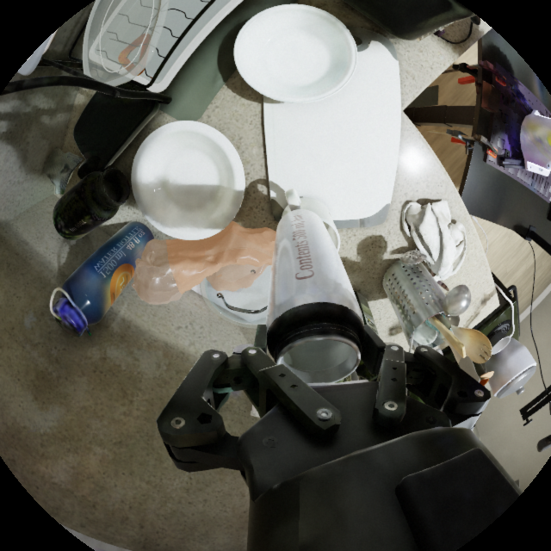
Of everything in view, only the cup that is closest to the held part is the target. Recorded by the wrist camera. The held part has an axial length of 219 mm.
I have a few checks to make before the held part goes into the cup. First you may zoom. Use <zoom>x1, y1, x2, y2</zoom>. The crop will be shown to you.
<zoom>140, 130, 430, 420</zoom>
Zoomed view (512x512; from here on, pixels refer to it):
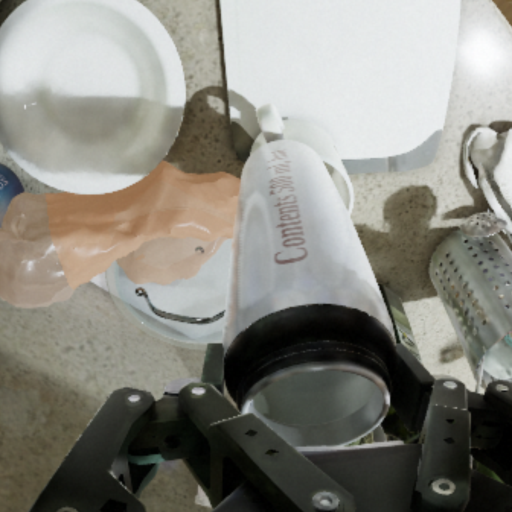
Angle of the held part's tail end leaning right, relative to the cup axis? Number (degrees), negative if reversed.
+1
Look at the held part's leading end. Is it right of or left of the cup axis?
Left
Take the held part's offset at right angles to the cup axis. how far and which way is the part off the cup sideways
11.4 mm left
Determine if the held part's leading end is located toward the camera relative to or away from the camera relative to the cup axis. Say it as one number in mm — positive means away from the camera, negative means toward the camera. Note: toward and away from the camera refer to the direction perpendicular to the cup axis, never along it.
-29.7
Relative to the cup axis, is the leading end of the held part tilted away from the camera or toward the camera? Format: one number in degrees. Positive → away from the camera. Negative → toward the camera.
+4
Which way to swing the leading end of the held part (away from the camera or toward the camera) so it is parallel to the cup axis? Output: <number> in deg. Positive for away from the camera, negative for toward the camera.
-4
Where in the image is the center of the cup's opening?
[301, 202]
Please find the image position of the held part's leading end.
[284, 180]
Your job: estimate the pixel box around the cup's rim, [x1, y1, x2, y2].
[252, 157, 349, 243]
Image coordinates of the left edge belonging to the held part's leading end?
[242, 187]
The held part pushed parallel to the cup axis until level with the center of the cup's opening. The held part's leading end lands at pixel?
[283, 174]
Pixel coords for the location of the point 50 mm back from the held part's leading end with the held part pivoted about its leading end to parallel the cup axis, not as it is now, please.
[287, 211]
